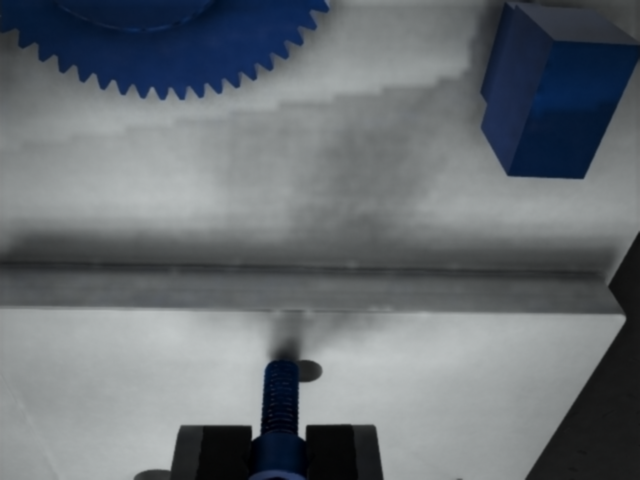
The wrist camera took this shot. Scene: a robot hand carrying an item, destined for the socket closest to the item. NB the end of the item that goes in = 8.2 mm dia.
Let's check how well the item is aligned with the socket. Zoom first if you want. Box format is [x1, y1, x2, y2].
[170, 260, 390, 480]
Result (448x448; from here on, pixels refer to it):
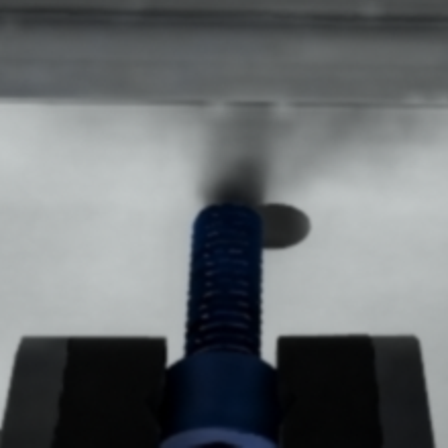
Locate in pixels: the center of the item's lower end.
[227, 221]
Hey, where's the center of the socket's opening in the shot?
[273, 227]
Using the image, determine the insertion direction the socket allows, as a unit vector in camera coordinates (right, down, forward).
[-0.03, -0.64, 0.77]
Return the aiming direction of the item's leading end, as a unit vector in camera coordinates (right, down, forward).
[-0.02, -0.63, 0.77]
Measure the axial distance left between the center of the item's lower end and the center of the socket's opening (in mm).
2 mm
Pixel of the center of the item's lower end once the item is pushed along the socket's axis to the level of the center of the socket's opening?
[228, 205]
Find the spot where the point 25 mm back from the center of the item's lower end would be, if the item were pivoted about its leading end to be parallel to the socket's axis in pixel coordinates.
[221, 427]
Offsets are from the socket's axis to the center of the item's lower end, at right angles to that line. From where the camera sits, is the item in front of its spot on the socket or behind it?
in front
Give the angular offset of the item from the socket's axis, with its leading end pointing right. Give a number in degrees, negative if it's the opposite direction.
0
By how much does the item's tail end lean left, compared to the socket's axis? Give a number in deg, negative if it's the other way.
0
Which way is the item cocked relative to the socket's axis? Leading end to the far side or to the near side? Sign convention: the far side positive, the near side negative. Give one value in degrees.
1
